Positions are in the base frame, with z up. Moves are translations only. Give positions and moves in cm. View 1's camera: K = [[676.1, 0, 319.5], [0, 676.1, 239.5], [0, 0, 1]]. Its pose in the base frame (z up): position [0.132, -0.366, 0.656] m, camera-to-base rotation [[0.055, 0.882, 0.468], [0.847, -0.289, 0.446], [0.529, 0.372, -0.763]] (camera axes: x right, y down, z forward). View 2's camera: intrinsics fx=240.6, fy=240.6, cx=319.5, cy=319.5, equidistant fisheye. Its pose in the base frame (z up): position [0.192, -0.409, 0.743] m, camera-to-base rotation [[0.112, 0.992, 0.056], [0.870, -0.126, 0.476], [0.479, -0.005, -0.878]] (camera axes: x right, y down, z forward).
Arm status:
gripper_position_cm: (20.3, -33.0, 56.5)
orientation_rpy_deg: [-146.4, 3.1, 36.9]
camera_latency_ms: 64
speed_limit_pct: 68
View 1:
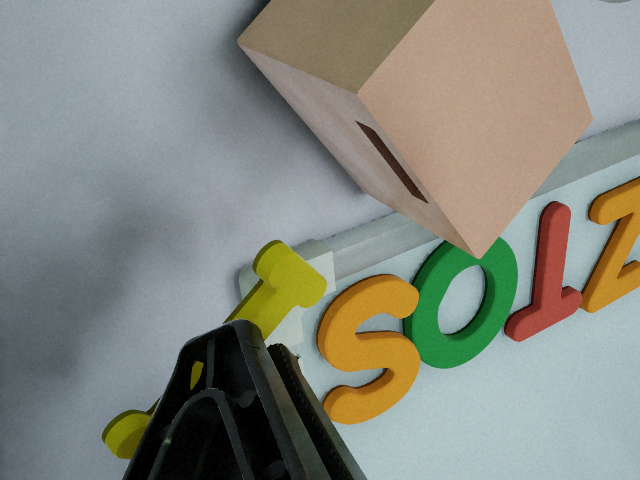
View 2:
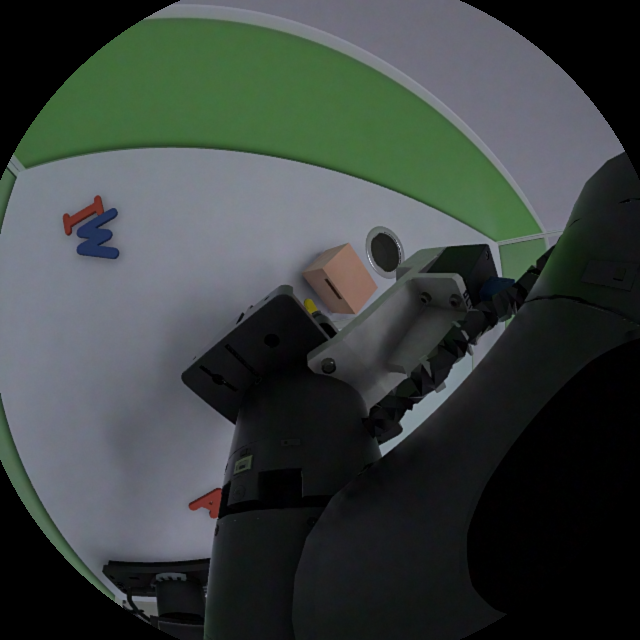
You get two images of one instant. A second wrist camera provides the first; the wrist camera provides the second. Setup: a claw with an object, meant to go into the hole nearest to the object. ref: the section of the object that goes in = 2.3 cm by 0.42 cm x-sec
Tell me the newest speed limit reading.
68%
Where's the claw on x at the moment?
20.3
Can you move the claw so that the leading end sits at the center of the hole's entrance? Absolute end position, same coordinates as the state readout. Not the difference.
(18.9, -31.1, 56.6)
